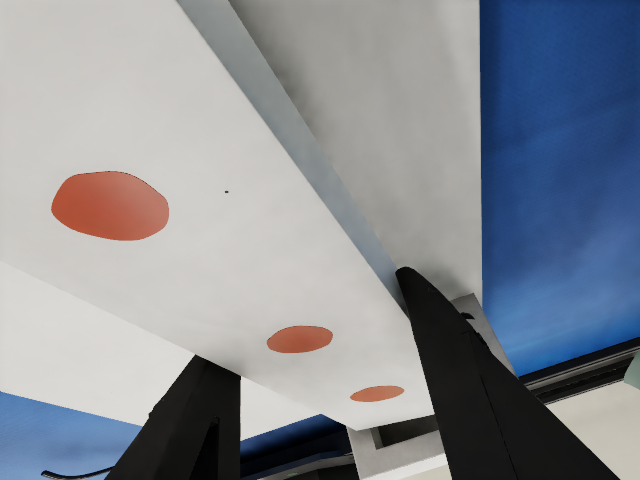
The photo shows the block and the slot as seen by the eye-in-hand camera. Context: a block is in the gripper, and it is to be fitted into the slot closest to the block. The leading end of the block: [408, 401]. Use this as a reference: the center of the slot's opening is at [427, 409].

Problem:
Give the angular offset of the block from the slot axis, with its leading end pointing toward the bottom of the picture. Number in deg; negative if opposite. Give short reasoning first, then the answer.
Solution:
Leading end at [408, 401]
50 mm back along its center line: [372, 371]
If it were straight, that would be at [390, 372]
The difference has a component of 3.0 px toward the top of the picture
At about 2.71 px/mm, that's 3.0 / 2.71 = 1.1 mm
Its back end leans asin(1.1 / 50) = 1° that way, so its leading end points toward the bottom of the picture
Answer: 1
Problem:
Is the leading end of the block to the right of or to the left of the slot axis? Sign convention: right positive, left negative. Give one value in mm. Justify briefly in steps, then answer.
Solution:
Leading end at [408, 401], slot at [427, 409]
Gap along the axis ≈ 7.3 mm
Pushed straight in, it lands at [410, 404]
Its miss has a component of 16.4 px left
Scale that way ≈ 2.14 px/mm
Offset = 16.4 / 2.14 = 7.7 mm
Answer: -7.7
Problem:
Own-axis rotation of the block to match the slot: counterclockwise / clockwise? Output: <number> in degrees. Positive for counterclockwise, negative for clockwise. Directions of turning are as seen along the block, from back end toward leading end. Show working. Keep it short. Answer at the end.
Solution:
Across its leading end, its midline runs from [354, 413] to [466, 387]
Matched to the slot, that would run from [355, 420] to [464, 380]
So it's rolled about 7° clockwise
Answer: 7
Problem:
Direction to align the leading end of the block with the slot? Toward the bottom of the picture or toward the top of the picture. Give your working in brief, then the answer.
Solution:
Leading end at [408, 401], slot at [427, 409]
Gap along the axis ≈ 7.3 mm
Pushed straight in, it lands at [410, 404]
Its miss has a component of 6.1 px toward the top of the picture
Scale that way ≈ 2.24 px/mm
Offset = 6.1 / 2.24 = 2.7 mm
Answer: down
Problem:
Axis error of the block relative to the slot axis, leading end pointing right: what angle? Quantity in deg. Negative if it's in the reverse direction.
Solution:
8
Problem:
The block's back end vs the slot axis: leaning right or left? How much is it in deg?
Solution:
8° left
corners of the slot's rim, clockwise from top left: [363, 407], [477, 369], [497, 411], [376, 450]
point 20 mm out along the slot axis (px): [423, 400]
